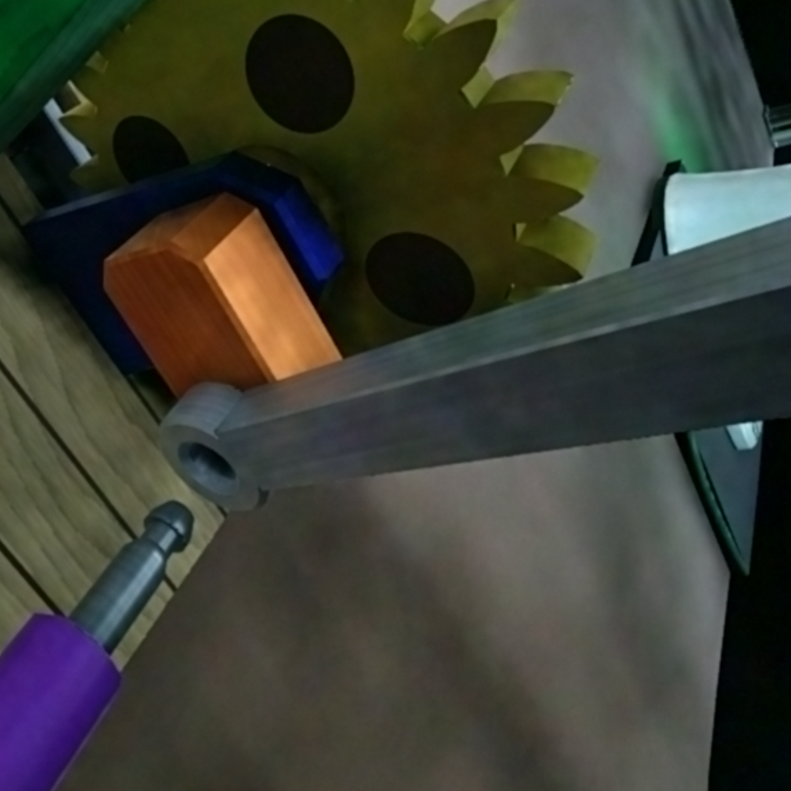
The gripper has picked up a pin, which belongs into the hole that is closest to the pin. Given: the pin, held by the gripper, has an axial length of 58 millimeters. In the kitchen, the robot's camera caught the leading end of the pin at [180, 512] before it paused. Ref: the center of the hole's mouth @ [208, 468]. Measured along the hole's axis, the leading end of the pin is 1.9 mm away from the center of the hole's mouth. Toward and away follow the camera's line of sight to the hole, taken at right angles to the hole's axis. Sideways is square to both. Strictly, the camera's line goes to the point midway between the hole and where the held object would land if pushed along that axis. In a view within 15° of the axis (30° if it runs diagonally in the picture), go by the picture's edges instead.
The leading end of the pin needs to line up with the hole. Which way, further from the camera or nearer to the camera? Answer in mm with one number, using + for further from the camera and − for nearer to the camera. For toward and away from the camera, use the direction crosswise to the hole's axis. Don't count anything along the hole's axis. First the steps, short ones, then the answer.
Leading end at [180, 512], hole at [208, 468]
Gap along the axis ≈ 1.9 mm
Pushed straight in, it lands at [189, 500]
Its miss has a component of 36.8 px further from the camera
Scale that way ≈ 3.72 px/mm
Offset = 36.8 / 3.72 = 9.9 mm
Answer: -9.9
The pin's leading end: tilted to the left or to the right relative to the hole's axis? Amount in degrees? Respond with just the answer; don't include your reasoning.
0 degrees
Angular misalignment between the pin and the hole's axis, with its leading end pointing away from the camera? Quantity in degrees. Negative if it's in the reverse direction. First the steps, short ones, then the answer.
If it were straight, the pin would be seen about 67° from end-on
It's seen about 59° from end-on
Its tail end leans 67 - 59 = 8° nearer to the camera, so its leading end points further from the camera
Answer: 8
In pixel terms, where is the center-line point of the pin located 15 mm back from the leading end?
[105, 613]
